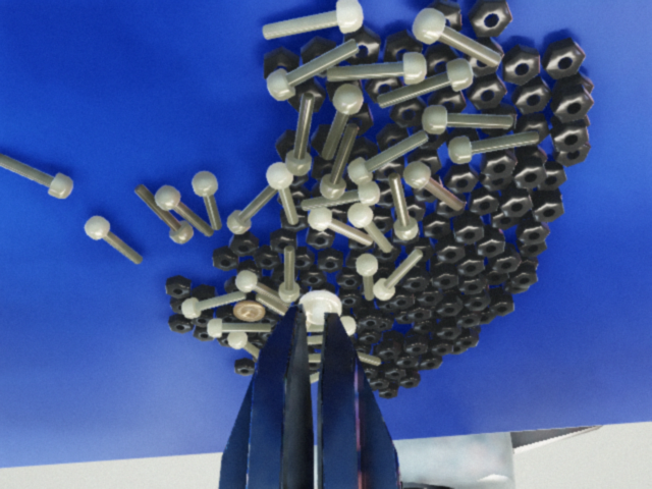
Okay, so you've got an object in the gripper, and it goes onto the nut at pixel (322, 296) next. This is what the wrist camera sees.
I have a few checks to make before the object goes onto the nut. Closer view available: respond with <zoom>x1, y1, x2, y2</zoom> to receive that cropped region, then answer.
<zoom>220, 170, 420, 370</zoom>
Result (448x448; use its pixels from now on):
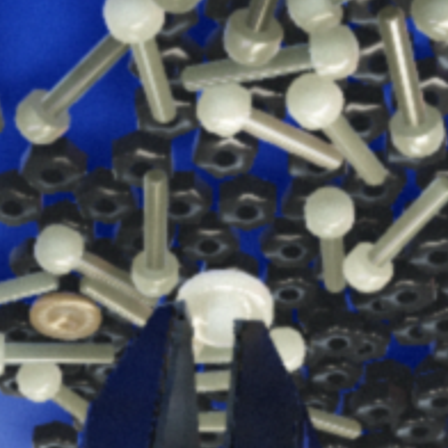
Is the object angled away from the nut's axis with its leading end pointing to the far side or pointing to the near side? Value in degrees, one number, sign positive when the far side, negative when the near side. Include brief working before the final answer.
Leading end at (224, 304)
10 mm back along its center line: (221, 367)
If it were straight, that would be at (224, 375)
The difference has a component of 6.9 px to the near side
At about 4.88 px/mm, that's 6.9 / 4.88 = 1.4 mm
Its rear end leans asin(1.4 / 10) = 8° that way, so its leading end points to the far side
Answer: 8
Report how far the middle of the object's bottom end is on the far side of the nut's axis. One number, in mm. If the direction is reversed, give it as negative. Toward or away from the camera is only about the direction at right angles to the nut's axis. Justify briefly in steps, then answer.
Leading end at (224, 304), nut at (229, 284)
Gap along the axis ≈ 16.7 mm
Pushed straight on, it lands at (225, 198)
Its miss has a component of 85.4 px to the near side
Scale that way ≈ 4.72 px/mm
Offset = 85.4 / 4.72 = 18.1 mm
Answer: -18.1
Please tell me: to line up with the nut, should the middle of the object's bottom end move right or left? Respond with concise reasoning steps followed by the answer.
Leading end at (224, 304), nut at (229, 284)
Gap along the axis ≈ 16.7 mm
Pushed straight on, it lands at (225, 198)
Its miss has a component of 4.5 px left
Scale that way ≈ 7.5 px/mm
Offset = 4.5 / 7.5 = 0.6 mm
Answer: Right
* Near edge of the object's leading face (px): (225, 269)
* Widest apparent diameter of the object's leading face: 96 px
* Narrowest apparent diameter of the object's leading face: 68 px
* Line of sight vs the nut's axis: 53 degrees
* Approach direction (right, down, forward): [0.00, -0.74, 0.67]
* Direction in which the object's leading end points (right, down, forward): [0.03, -0.64, 0.77]
